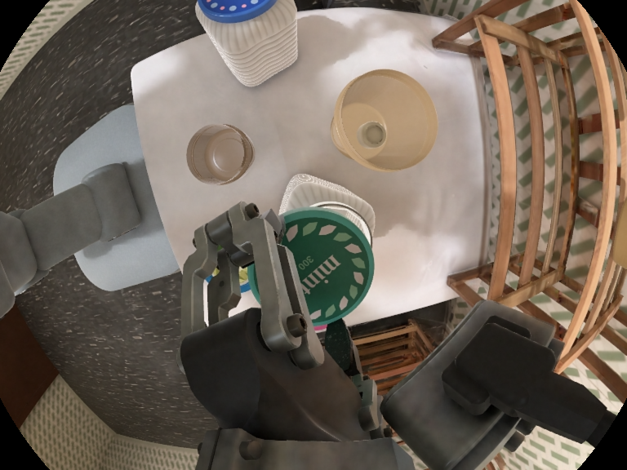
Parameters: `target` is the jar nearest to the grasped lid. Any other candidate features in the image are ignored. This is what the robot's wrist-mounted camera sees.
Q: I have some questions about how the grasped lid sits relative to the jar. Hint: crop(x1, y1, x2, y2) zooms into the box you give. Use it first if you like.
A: crop(200, 160, 440, 400)
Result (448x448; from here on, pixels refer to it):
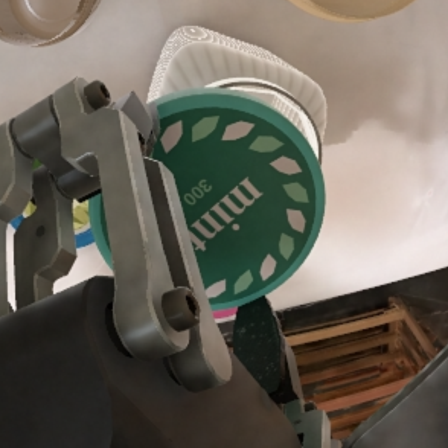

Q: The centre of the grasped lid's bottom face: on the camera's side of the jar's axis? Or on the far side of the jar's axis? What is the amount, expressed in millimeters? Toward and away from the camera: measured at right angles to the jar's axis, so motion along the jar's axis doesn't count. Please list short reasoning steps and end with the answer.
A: Leading end at x=206, y=201, jar at x=243, y=163
Gap along the axis ≈ 61.7 mm
Pushed straight on, it lands at x=198, y=150
Its miss has a component of 25.6 px towards the camera
Scale that way ≈ 1.82 px/mm
Offset = 25.6 / 1.82 = 14.1 mm
=> Camera's side, 14.1 mm
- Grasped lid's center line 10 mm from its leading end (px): x=209, y=212
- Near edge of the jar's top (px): x=221, y=84
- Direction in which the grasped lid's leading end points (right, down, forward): [-0.10, -0.27, 0.96]
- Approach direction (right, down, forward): [-0.08, -0.30, 0.95]
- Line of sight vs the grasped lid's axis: 24°
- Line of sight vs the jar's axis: 22°
